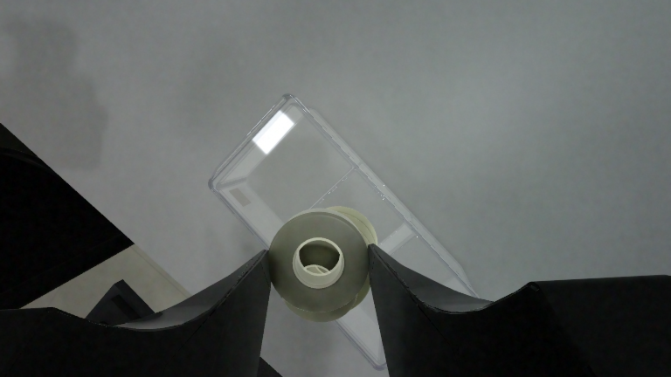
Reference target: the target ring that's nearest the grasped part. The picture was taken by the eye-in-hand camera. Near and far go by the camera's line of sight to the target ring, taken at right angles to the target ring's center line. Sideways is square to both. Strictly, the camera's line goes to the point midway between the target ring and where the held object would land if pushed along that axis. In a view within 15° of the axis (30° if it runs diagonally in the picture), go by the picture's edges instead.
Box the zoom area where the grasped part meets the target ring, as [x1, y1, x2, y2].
[170, 77, 470, 377]
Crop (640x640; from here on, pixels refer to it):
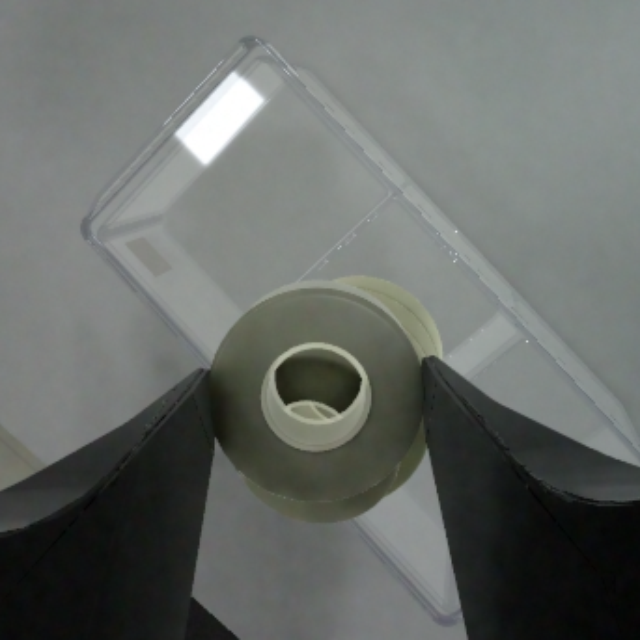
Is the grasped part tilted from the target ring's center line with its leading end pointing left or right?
left
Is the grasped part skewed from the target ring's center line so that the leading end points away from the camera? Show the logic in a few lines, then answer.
Leading end at (318, 376)
10 mm back along its center line: (317, 387)
If it were straight, that would be at (308, 392)
The difference has a component of 8.6 px toward the camera
At about 4.0 px/mm, that's 8.6 / 4.0 = 2.2 mm
Its tail end leans asin(2.2 / 10) = 13° that way, so its leading end points away from the camera
Final answer: yes
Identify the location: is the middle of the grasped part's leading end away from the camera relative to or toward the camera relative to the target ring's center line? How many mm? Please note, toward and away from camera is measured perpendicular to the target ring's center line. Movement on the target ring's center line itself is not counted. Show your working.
Leading end at (318, 376), target ring at (310, 443)
Gap along the axis ≈ 7.6 mm
Pushed straight on, it lands at (325, 364)
Its miss has a component of 75.5 px toward the camera
Scale that way ≈ 3.52 px/mm
Offset = 75.5 / 3.52 = 21.4 mm
Final answer: 21.4 mm toward
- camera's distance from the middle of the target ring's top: 18.0 cm
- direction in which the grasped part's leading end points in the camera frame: [-0.02, -0.04, 1.00]
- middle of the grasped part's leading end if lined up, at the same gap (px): (302, 458)
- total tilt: 14°
